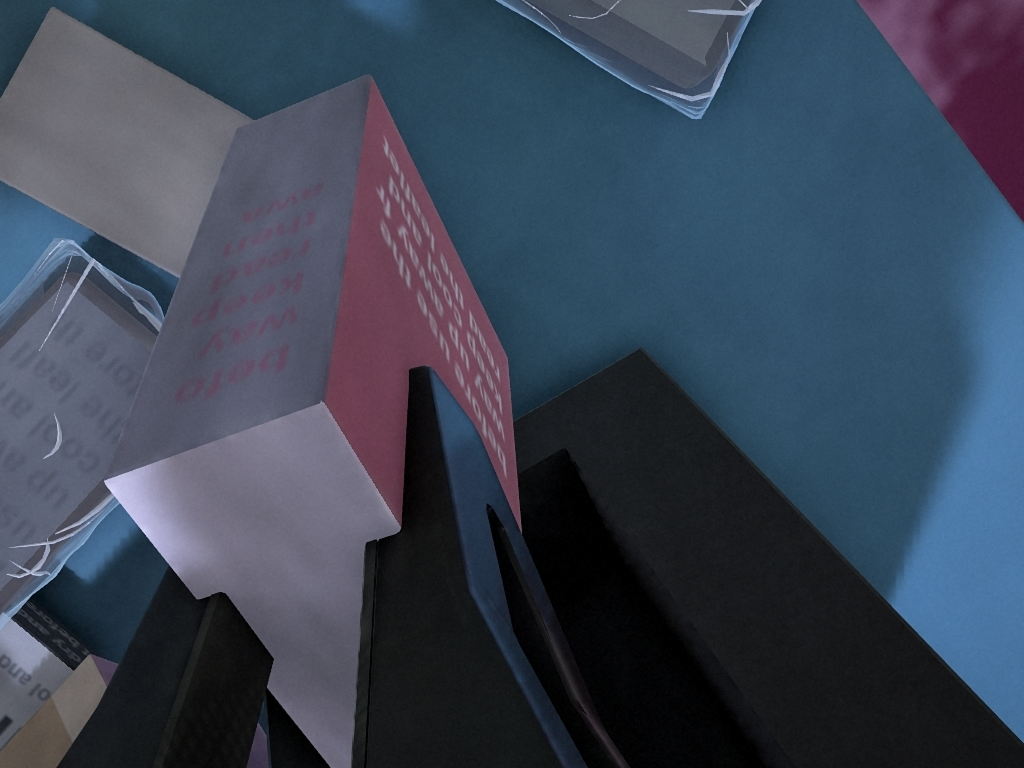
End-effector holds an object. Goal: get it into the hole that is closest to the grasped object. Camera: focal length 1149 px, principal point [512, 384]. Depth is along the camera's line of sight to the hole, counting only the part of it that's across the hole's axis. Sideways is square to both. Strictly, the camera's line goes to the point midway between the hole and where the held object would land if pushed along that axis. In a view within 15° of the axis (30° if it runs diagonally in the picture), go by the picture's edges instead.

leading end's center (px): [450, 542]
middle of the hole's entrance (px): [591, 628]
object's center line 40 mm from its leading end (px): [298, 283]
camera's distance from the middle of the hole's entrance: 16.2 cm
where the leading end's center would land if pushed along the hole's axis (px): [529, 669]
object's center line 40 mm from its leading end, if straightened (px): [292, 290]

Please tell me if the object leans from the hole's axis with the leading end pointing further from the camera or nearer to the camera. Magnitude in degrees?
nearer, 1°

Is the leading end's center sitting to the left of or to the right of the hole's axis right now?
left

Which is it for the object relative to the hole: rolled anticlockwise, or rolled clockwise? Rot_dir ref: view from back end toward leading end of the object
clockwise

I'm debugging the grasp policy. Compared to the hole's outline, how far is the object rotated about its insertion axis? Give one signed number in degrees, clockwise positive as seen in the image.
17°

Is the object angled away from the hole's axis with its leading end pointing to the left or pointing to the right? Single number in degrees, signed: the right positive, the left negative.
-1
